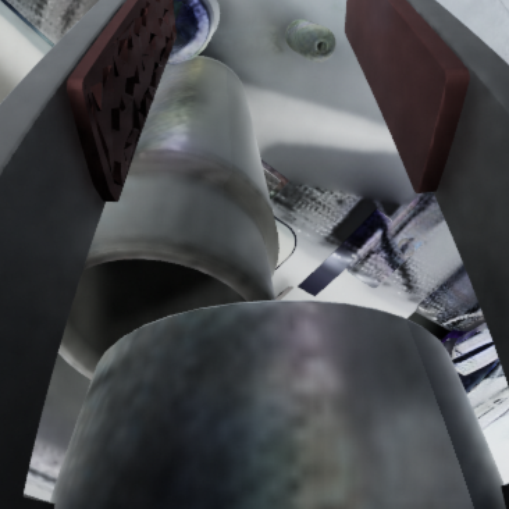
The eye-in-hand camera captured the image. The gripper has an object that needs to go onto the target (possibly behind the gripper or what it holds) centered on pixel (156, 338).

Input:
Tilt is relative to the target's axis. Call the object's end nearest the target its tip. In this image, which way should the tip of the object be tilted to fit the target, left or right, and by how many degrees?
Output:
Left, 4 degrees
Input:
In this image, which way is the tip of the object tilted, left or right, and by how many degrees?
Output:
Right, 4 degrees
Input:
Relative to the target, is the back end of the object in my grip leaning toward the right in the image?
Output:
No
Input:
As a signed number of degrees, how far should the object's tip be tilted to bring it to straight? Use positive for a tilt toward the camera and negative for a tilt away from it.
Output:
-3°
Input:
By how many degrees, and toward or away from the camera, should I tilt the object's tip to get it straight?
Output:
3 degrees, away from the camera.
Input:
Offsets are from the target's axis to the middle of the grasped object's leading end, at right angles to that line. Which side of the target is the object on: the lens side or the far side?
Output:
the lens side
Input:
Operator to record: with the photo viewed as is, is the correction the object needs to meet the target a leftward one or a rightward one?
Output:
Leftward
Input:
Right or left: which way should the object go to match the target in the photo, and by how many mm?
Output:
Left, 22.9 mm
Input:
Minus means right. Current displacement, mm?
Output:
-22.9 mm
